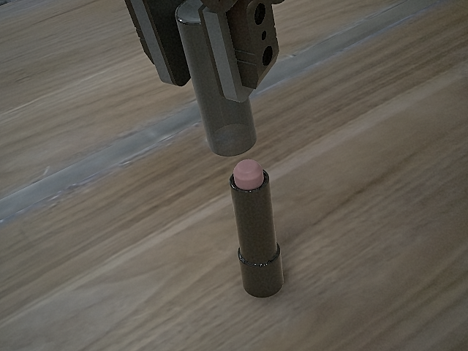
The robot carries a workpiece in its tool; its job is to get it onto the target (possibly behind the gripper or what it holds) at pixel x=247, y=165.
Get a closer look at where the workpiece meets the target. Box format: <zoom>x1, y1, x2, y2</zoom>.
<zoom>160, 50, 300, 190</zoom>
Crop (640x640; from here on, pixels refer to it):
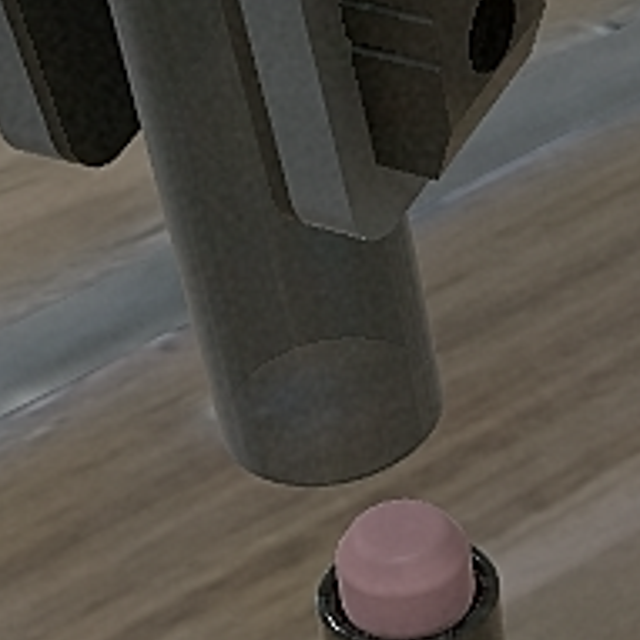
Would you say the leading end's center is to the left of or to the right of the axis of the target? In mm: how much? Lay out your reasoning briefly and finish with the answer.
Leading end at [331, 410], target at [398, 526]
Gap along the axis ≈ 13.8 mm
Pushed straight on, it lands at [351, 539]
Its miss has a component of 48.6 px left
Scale that way ≈ 11.79 px/mm
Offset = 48.6 / 11.79 = 4.1 mm
So: 4.1 mm left
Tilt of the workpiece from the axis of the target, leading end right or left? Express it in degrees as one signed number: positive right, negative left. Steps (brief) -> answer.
Leading end at [331, 410]
10 mm back along its center line: [310, 317]
If it were straight, that would be at [317, 310]
The difference has a component of 7.3 px left
At about 12.54 px/mm, that's 7.3 / 12.54 = 0.6 mm
Its upper end leans asin(0.6 / 10) = 3° that way, so its leading end points right
So: 3
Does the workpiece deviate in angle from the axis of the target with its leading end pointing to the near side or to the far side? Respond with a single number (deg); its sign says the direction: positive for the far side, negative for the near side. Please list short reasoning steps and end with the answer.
Leading end at [331, 410]
10 mm back along its center line: [310, 317]
If it were straight, that would be at [317, 310]
The difference has a component of 5.7 px to the near side
At about 7.06 px/mm, that's 5.7 / 7.06 = 0.8 mm
Its upper end leans asin(0.8 / 10) = 5° that way, so its leading end points to the far side
So: 5
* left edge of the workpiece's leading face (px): [220, 430]
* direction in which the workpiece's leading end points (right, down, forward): [0.17, 0.70, 0.69]
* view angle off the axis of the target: 52 degrees
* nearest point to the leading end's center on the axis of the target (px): [380, 396]
